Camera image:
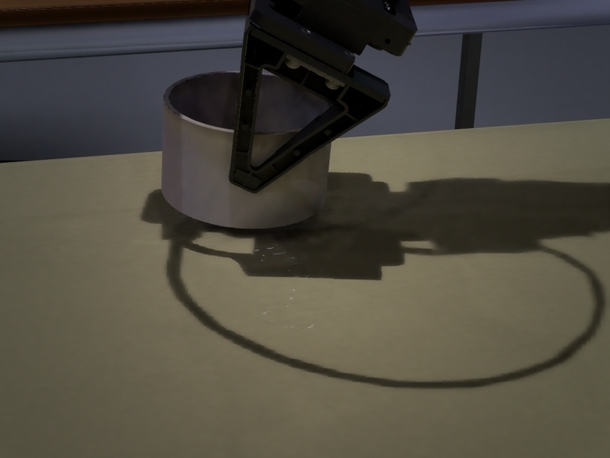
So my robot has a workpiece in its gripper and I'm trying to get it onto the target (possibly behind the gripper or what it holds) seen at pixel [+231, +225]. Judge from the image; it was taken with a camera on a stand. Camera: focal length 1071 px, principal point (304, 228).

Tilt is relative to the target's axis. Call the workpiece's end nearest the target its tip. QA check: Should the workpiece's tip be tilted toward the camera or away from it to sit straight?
The tip should be tilted 3° toward the camera.
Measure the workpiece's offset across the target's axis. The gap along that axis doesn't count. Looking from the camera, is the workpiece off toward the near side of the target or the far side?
Far side
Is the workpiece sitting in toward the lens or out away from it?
out
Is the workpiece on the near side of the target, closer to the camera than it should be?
No
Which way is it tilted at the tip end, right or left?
left
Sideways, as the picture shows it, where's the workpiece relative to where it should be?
Too far right
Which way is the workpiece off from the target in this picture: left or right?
right
